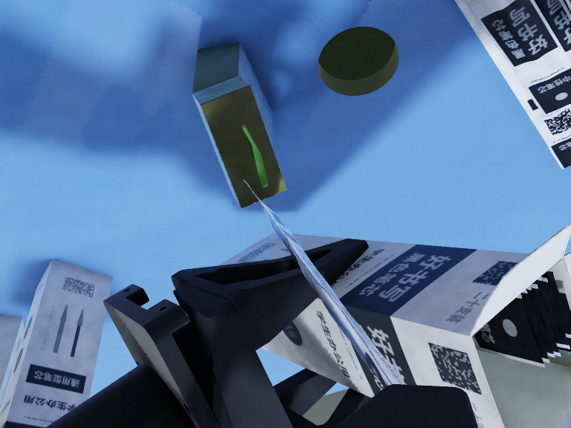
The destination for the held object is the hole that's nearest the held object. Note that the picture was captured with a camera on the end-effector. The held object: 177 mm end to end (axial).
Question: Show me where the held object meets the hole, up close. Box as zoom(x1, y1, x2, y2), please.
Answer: zoom(160, 130, 380, 350)
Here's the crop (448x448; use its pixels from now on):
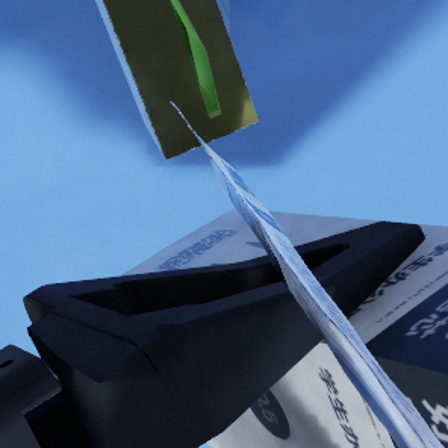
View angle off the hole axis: 19.6 deg
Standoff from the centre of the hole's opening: 0.51 cm

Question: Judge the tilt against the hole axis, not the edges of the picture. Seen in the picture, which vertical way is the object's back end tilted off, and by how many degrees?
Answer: Up, 3.0°
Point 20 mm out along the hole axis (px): (218, 78)
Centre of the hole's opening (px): (197, 53)

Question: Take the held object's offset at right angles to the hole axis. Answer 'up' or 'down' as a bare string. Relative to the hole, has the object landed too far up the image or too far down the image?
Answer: down
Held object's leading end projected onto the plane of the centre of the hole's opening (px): (197, 137)

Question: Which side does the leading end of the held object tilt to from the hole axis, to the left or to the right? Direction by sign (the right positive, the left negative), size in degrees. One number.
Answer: 1.2
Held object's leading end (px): (202, 145)
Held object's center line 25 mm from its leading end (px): (227, 179)
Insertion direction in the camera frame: [-0.26, -0.35, 0.90]
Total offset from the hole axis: 1.93 cm
